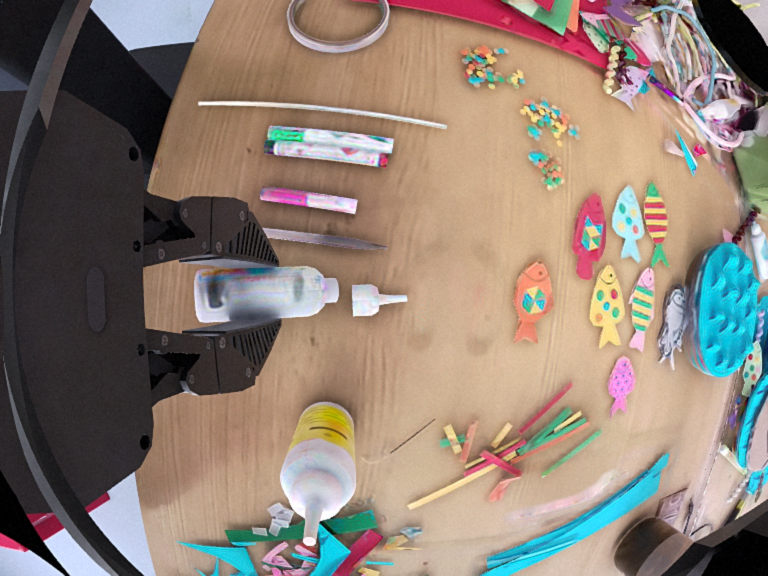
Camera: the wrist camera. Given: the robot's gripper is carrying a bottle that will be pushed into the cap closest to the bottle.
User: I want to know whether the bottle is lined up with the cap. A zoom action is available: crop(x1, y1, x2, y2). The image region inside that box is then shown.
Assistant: crop(250, 230, 370, 350)
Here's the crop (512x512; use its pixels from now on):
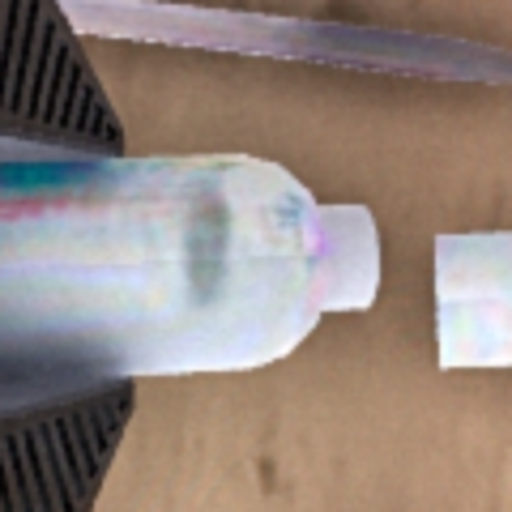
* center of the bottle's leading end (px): [362, 256]
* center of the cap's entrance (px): [437, 301]
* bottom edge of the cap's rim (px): [439, 358]
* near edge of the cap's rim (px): [437, 302]
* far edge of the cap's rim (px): [437, 300]
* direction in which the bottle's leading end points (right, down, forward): [0.90, -0.04, 0.44]
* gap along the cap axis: 11.0 mm
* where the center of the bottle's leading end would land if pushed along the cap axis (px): [435, 253]
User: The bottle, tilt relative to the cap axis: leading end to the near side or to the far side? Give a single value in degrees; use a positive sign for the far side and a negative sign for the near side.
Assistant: 20.7
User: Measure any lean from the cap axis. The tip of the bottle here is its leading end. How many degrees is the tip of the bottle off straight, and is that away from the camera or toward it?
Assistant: 20.7°, away from the camera
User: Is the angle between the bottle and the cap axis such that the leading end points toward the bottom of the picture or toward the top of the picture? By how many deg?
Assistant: 0.7° up
